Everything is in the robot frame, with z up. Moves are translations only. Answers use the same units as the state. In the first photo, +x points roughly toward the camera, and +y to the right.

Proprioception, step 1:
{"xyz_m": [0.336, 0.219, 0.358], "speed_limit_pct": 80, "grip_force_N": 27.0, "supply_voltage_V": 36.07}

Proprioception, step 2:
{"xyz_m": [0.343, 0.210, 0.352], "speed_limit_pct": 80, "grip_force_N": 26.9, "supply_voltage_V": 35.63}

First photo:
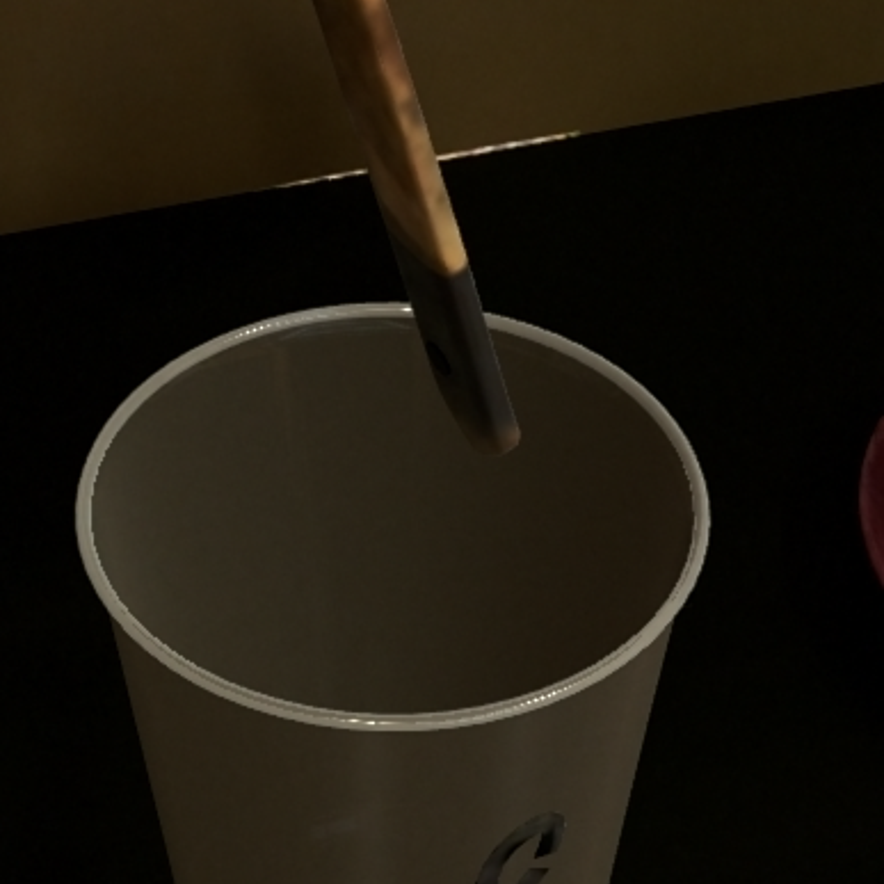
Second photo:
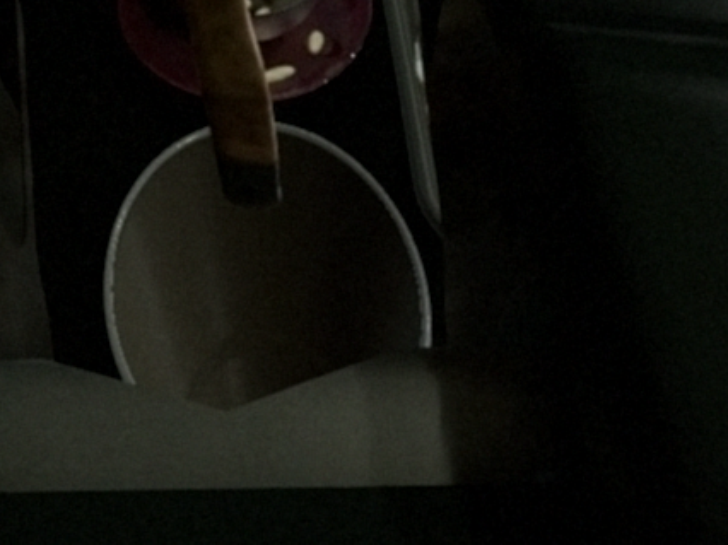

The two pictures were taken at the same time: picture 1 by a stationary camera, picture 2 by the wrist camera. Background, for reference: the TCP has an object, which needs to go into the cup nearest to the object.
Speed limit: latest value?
80%

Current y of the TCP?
0.210

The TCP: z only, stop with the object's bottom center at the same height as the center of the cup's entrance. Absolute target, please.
[0.343, 0.210, 0.351]

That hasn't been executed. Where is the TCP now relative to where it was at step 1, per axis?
[0.007, -0.009, -0.006]
